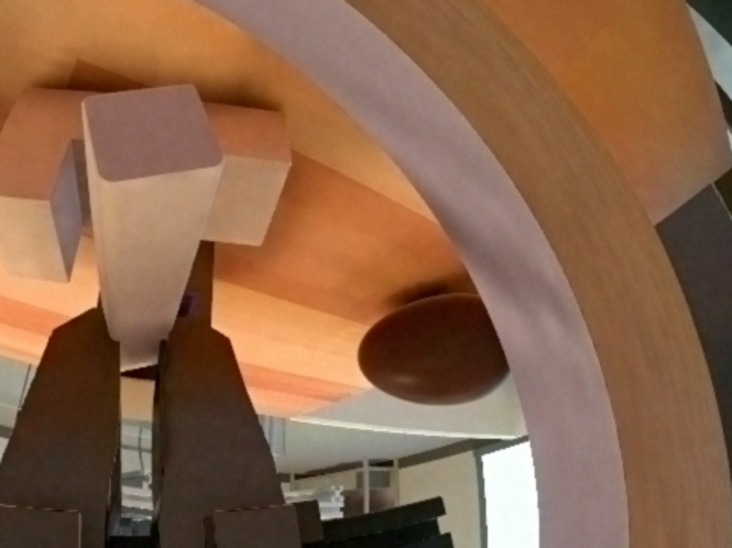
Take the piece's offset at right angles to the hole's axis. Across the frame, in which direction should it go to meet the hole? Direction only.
right
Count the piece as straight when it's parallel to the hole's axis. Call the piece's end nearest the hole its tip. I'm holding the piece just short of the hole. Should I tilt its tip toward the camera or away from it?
Toward the camera.
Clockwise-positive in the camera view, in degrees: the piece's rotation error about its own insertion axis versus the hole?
-20.0°
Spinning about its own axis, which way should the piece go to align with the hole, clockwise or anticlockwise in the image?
It should go clockwise.
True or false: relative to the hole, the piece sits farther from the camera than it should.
False
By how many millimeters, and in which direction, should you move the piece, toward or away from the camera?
9.3 mm away from the camera
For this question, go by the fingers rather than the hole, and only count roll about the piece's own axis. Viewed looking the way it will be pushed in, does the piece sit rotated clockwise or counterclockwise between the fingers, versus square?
counterclockwise
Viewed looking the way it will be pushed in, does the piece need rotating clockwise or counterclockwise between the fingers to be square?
clockwise
